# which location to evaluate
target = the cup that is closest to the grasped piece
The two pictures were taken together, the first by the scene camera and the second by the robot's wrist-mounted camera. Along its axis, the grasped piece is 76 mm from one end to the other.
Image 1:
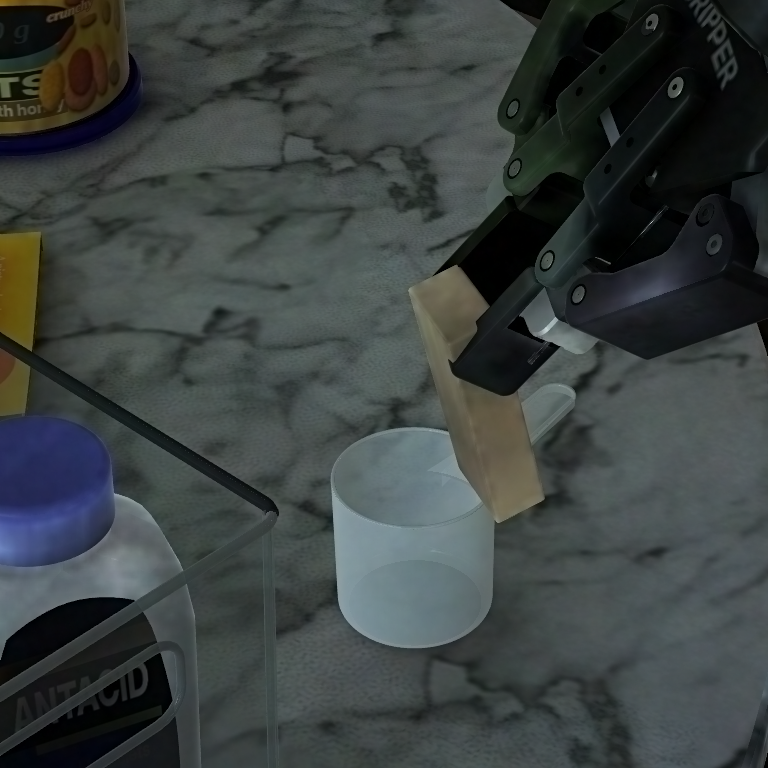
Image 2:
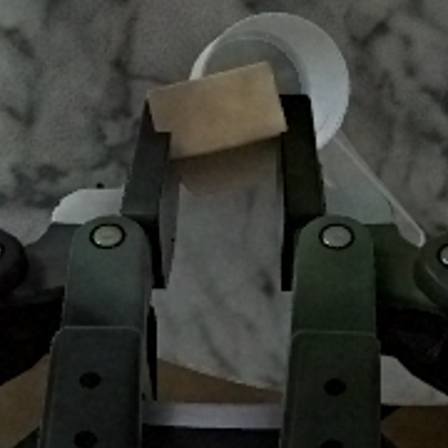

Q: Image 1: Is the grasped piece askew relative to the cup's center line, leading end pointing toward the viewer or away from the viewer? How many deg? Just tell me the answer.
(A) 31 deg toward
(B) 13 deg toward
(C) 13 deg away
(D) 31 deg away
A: C

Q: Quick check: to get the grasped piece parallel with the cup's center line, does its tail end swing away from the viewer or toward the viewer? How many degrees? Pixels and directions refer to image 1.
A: 13 deg away
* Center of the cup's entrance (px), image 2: (276, 88)
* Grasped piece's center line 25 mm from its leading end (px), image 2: (226, 151)
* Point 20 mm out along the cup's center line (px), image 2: (291, 87)
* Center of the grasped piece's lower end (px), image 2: (229, 163)
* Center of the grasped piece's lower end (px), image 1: (501, 484)
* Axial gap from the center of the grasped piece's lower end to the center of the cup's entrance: 4.8 mm

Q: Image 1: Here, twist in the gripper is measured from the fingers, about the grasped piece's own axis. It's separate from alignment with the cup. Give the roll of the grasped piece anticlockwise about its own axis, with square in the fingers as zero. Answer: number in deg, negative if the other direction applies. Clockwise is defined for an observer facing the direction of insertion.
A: 14
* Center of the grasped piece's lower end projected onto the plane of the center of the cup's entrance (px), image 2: (226, 162)
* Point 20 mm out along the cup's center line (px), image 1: (412, 419)

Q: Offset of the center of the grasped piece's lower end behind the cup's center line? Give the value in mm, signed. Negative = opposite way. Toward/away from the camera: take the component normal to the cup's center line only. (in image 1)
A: -10.0
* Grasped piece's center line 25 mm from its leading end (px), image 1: (486, 427)
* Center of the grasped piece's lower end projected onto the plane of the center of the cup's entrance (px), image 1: (501, 497)
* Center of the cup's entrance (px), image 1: (413, 476)
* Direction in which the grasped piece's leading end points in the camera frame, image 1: [0.20, 0.65, 0.74]

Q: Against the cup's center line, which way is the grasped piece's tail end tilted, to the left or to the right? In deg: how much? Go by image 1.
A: 10 deg left
